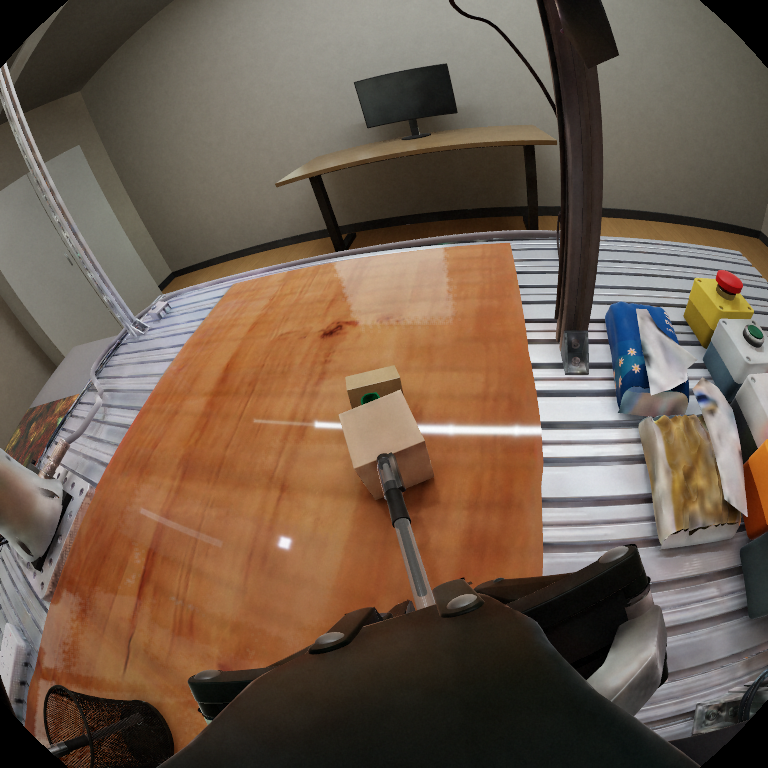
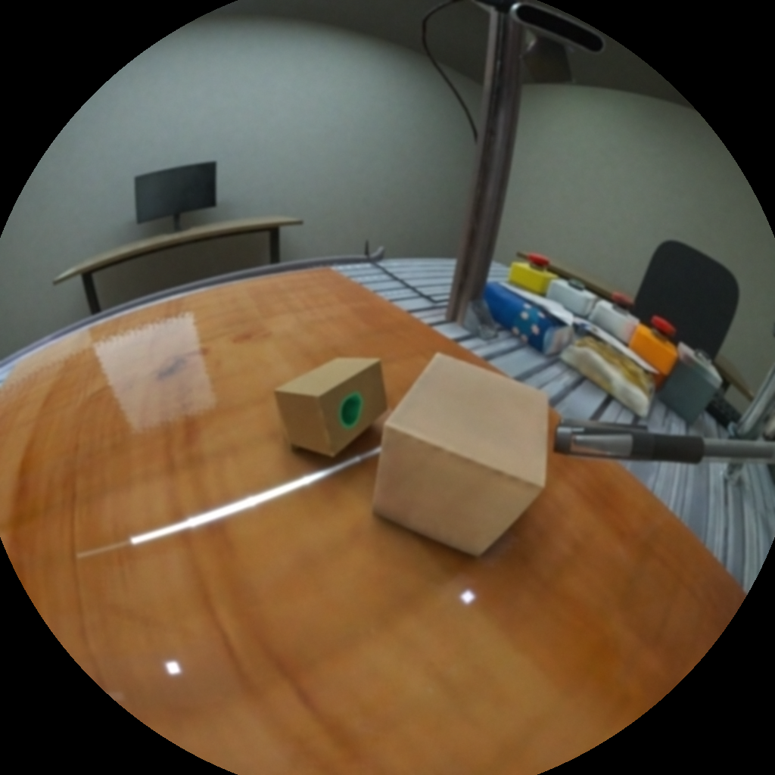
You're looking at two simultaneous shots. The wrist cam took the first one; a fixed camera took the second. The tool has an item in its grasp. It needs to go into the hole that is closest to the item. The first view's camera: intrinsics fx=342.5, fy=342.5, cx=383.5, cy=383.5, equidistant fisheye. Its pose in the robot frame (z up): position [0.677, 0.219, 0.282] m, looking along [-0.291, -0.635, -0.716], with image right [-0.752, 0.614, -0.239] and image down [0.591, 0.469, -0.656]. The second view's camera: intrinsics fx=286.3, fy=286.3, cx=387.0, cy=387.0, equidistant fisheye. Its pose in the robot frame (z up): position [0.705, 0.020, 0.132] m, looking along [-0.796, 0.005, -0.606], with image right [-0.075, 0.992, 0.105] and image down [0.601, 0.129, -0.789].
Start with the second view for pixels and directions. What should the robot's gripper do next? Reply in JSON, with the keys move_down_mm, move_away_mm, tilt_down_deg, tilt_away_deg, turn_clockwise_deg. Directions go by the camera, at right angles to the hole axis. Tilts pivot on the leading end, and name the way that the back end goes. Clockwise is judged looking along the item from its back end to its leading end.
{"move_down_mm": 0.0, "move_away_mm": -0.1, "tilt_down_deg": 0, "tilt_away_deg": -1, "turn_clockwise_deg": 0}
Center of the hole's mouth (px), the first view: [370, 400]
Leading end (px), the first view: [384, 457]
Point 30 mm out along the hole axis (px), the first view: [374, 414]
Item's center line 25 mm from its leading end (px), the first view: [391, 479]
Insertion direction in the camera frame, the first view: [-0.14, -0.41, 0.90]
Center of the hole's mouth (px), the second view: [351, 409]
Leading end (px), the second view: [555, 435]
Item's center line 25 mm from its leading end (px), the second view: [614, 441]
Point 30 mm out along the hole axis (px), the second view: [403, 417]
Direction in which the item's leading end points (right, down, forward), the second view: [-0.86, -0.07, 0.50]
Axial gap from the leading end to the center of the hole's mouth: 96.6 mm
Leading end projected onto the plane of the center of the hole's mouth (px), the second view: [351, 409]
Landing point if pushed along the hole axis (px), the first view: [370, 400]
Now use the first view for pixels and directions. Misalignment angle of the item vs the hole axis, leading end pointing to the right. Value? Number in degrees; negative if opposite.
-1
